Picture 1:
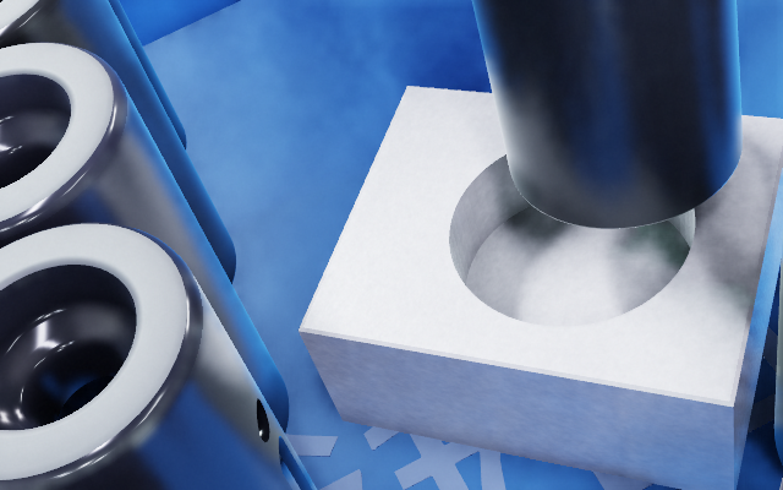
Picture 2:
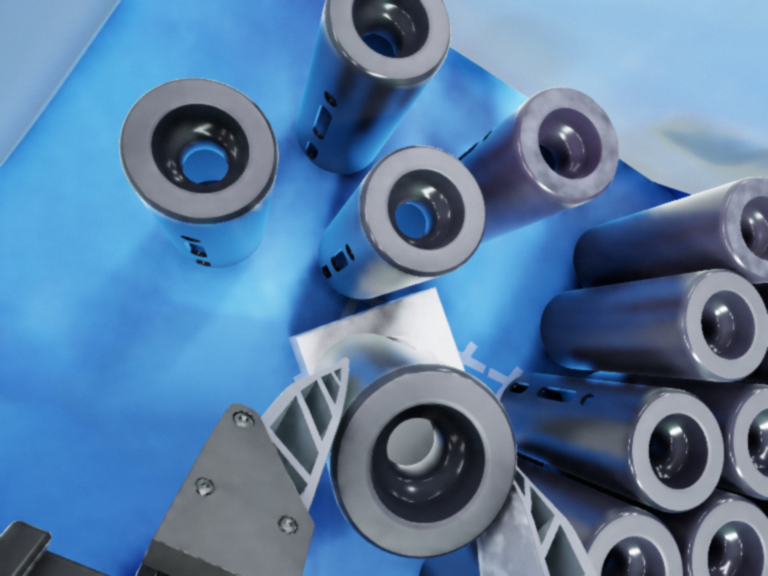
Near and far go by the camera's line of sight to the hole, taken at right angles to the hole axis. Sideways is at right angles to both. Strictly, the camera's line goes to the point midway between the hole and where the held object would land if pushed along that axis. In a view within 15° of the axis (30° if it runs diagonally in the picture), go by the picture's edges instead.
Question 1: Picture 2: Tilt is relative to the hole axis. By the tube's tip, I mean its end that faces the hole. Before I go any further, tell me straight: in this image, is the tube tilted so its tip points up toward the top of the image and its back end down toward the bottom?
Yes

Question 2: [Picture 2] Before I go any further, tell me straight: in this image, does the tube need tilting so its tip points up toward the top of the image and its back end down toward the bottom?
No

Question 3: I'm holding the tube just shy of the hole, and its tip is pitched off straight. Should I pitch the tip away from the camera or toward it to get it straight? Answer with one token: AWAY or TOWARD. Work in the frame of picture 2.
TOWARD

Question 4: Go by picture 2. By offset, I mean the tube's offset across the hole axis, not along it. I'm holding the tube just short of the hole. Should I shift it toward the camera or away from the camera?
I should shift it away from the camera.

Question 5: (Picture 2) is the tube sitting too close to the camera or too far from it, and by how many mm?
too close to the camera, 19 mm
